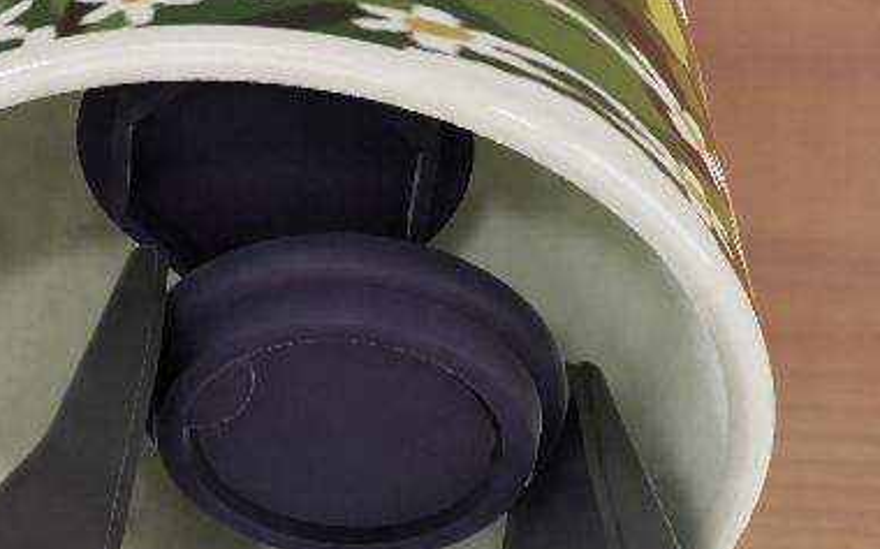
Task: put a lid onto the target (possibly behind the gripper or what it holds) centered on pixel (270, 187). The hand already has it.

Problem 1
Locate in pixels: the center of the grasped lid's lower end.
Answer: x=347, y=383
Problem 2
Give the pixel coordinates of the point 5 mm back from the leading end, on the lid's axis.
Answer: x=343, y=429
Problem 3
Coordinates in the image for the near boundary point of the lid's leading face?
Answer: x=361, y=231
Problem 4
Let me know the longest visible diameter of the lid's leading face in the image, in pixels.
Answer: 435
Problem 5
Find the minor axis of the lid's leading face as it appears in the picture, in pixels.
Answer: 281
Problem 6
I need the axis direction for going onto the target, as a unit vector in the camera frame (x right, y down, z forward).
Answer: [0.11, -0.71, 0.69]
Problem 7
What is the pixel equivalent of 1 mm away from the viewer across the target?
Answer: 8.3
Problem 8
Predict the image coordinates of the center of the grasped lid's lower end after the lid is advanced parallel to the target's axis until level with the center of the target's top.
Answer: x=354, y=232
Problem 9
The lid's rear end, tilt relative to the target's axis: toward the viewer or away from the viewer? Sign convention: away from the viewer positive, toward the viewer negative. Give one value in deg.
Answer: 1
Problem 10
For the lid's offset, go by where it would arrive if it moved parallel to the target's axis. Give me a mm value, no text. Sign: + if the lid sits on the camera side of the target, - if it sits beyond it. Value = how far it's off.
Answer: -4.8
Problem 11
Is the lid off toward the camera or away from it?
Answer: away
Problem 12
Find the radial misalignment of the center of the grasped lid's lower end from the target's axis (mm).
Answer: 9.1
